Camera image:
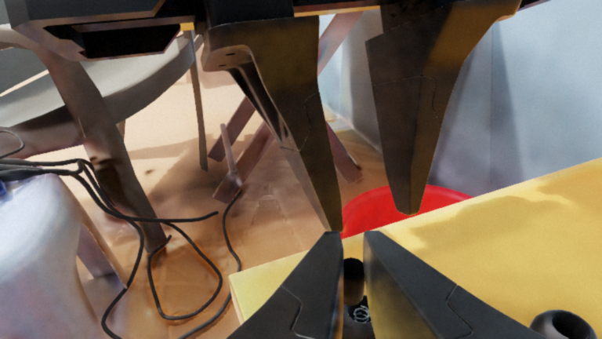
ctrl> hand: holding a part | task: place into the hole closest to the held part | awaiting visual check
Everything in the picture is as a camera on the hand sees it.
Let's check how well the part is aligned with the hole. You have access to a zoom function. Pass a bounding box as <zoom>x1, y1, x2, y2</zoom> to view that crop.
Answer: <zoom>280, 199, 420, 339</zoom>
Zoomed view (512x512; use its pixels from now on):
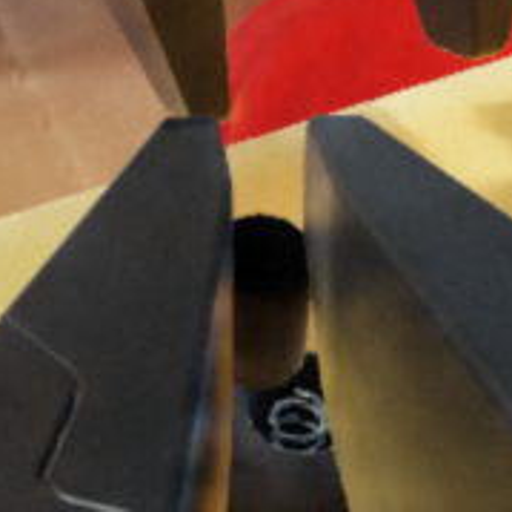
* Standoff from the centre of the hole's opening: 7.9 mm
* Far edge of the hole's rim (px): (302, 358)

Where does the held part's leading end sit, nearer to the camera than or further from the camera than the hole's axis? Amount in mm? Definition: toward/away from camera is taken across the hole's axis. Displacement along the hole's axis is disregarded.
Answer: 1.7 mm nearer

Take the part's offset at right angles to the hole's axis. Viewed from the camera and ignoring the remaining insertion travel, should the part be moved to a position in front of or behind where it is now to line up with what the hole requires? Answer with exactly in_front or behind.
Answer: behind
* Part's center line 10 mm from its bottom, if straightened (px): (259, 257)
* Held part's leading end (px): (256, 348)
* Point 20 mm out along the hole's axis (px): (312, 225)
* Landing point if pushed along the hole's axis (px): (253, 415)

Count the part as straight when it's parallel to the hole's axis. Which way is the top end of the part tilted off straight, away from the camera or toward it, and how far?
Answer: Toward the camera, 9 degrees

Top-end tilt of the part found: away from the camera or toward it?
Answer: The top end is tilted 9° toward the camera.
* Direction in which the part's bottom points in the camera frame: [0.04, 0.76, 0.65]
